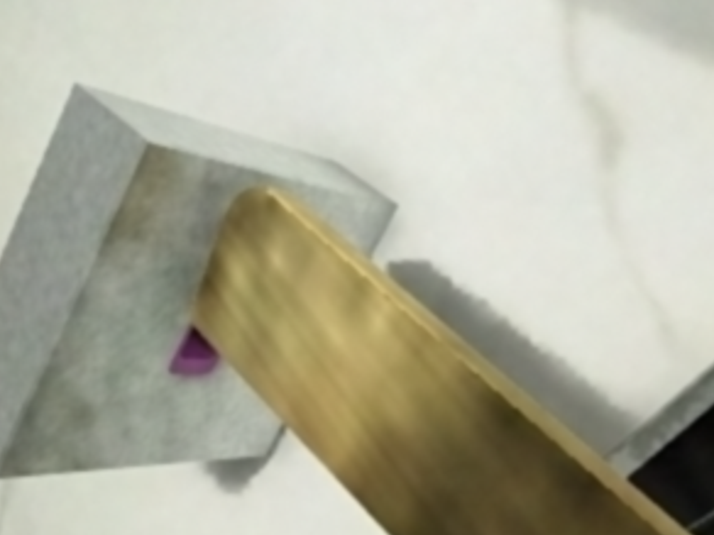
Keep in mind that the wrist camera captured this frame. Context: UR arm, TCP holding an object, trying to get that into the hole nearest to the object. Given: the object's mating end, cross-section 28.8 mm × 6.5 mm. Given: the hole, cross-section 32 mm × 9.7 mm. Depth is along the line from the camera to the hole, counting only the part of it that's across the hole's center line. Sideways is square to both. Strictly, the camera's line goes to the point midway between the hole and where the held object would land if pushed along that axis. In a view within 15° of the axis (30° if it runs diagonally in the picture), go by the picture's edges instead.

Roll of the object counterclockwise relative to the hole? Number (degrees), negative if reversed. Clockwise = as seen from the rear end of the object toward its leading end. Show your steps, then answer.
Across its leading end, its midline runs from [205, 294] to [249, 191]
Matched to the hole, that would run from [204, 293] to [250, 192]
So it's rolled about 2° counterclockwise
So: +2
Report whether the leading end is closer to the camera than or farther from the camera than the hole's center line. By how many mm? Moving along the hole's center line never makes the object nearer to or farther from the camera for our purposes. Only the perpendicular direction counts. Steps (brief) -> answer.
Leading end at [227, 243], hole at [230, 289]
Gap along the axis ≈ 6.9 mm
Pushed straight in, it lands at [203, 224]
Its miss has a component of 63.3 px closer to the camera
Scale that way ≈ 3.54 px/mm
Offset = 63.3 / 3.54 = 17.9 mm
So: 17.9 mm closer
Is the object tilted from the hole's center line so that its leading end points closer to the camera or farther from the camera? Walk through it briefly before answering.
If it were straight, the object would be seen about 50° from end-on
It's seen about 35° from end-on
Its rear end leans 50 - 35 = 15° closer to the camera, so its leading end points farther from the camera
So: Farther
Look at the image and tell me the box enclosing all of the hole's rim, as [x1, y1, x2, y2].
[177, 213, 283, 359]
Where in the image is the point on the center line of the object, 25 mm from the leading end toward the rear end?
[292, 310]
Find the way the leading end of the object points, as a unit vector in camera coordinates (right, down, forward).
[-0.55, -0.47, 0.69]
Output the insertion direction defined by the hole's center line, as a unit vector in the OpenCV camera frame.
[-0.69, -0.53, 0.49]
